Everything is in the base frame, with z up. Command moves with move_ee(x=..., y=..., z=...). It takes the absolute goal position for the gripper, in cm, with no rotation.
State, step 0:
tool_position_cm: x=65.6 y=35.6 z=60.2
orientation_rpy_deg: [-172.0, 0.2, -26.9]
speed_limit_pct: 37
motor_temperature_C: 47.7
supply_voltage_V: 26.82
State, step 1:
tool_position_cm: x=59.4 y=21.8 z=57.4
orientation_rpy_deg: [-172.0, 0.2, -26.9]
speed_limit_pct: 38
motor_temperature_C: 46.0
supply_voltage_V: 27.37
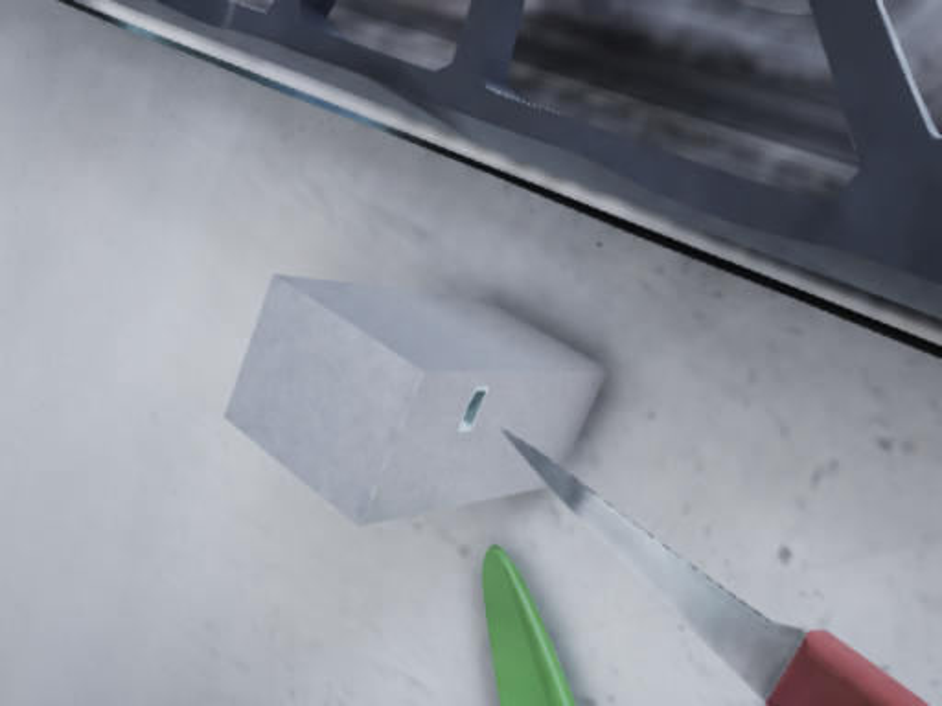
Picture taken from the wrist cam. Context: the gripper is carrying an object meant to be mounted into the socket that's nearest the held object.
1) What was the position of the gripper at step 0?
x=65.6 y=35.6 z=60.2

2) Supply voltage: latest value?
27.37 V
